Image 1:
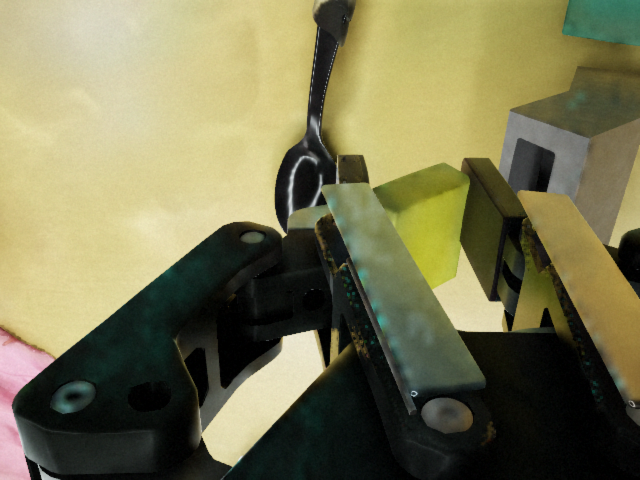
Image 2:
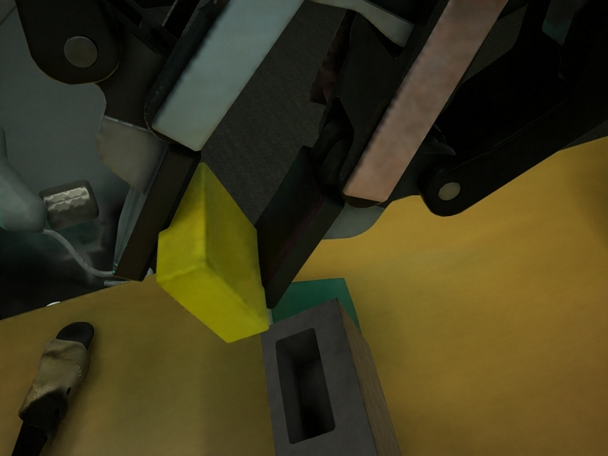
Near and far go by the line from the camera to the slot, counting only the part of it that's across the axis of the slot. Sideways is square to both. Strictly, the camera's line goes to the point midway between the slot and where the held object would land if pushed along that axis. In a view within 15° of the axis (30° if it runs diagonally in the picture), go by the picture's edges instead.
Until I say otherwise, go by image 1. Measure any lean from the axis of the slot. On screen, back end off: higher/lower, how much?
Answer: Lower, 2°
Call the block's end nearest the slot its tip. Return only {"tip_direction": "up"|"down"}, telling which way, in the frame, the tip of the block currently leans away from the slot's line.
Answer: {"tip_direction": "up"}
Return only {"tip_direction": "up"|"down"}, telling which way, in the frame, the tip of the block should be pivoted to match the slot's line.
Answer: {"tip_direction": "down"}
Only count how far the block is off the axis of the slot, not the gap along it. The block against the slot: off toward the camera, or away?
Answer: toward the camera
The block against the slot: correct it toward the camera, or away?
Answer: away
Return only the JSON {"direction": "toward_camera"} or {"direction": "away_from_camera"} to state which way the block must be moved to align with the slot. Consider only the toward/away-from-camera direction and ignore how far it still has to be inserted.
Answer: {"direction": "away_from_camera"}
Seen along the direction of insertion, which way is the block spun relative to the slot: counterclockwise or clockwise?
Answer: It's spun clockwise.
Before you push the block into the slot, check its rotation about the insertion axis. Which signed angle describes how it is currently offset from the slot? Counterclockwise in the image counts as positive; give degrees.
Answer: -2°
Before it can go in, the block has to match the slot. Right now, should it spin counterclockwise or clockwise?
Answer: counterclockwise
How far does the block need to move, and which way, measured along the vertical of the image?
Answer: 2.1 mm toward the bottom
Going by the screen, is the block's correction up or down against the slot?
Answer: The correction is down on the screen.
